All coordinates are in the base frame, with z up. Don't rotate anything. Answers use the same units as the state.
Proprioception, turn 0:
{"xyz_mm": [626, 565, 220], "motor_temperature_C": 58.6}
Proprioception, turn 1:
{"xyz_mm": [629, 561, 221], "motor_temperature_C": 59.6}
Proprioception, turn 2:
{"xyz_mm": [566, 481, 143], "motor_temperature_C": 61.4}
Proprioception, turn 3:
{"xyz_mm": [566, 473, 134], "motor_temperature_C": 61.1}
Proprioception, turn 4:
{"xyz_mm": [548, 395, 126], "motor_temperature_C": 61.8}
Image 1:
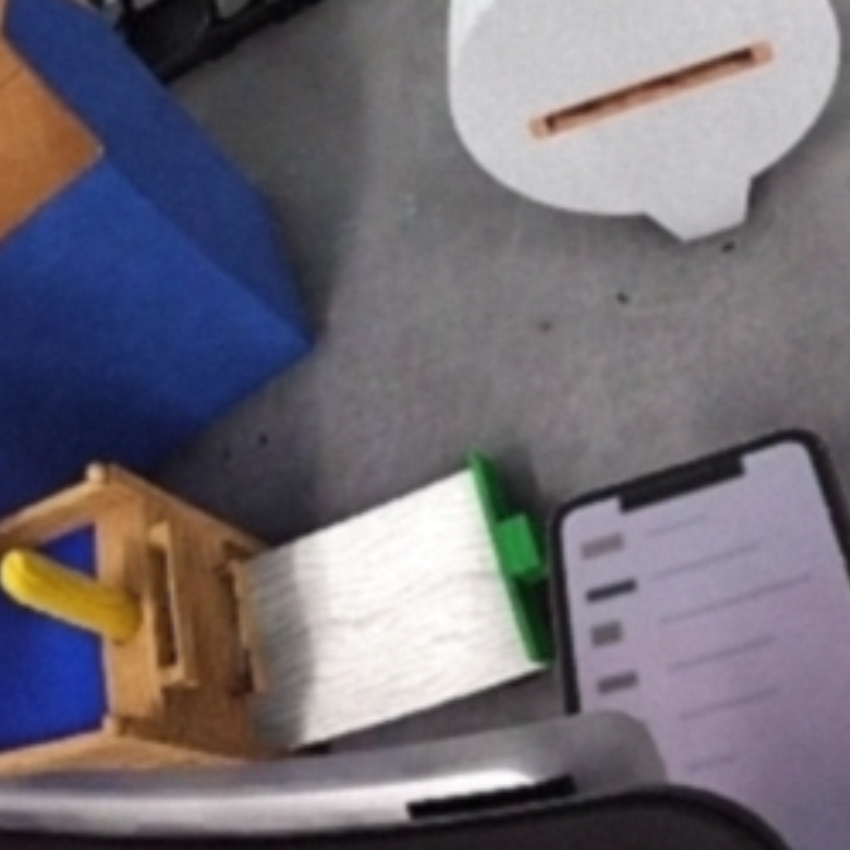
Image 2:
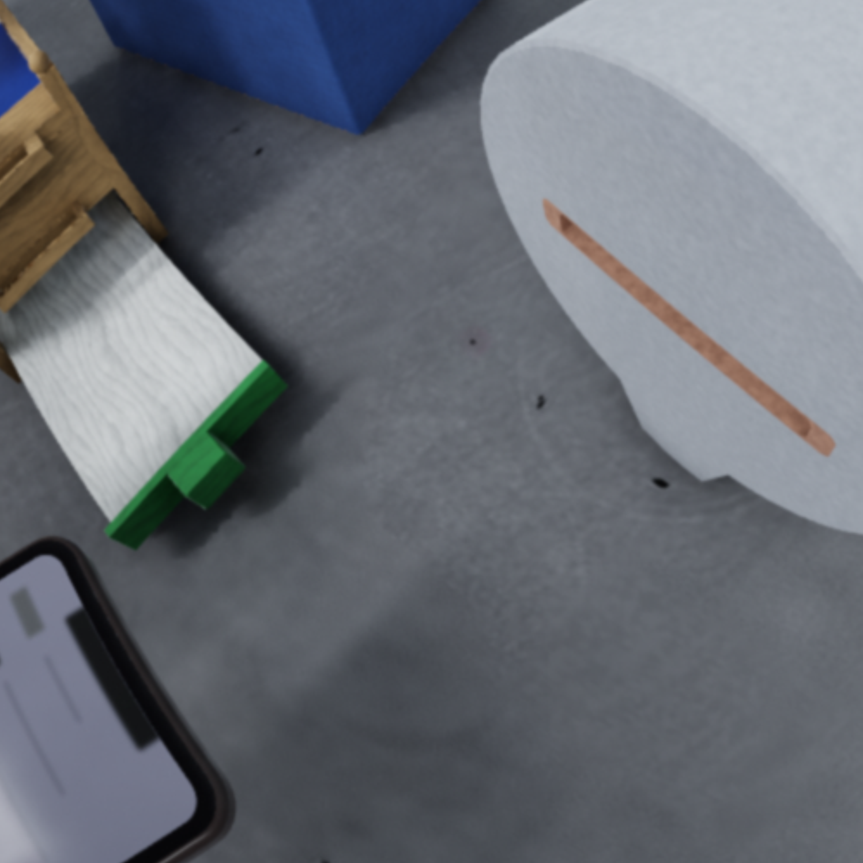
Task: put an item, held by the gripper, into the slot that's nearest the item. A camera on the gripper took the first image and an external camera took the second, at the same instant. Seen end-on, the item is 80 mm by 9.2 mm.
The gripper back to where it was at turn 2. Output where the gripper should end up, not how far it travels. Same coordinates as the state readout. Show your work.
Now at [548, 395, 126]
Move by [18, 86, 17]
x: 548 + 18 = 566
y: 395 + 86 = 481
z: 126 + 17 = 143
Answer: [566, 481, 143]
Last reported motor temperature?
61.8 C
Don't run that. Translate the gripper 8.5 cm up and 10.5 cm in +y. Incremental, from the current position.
[0, 105, 85]
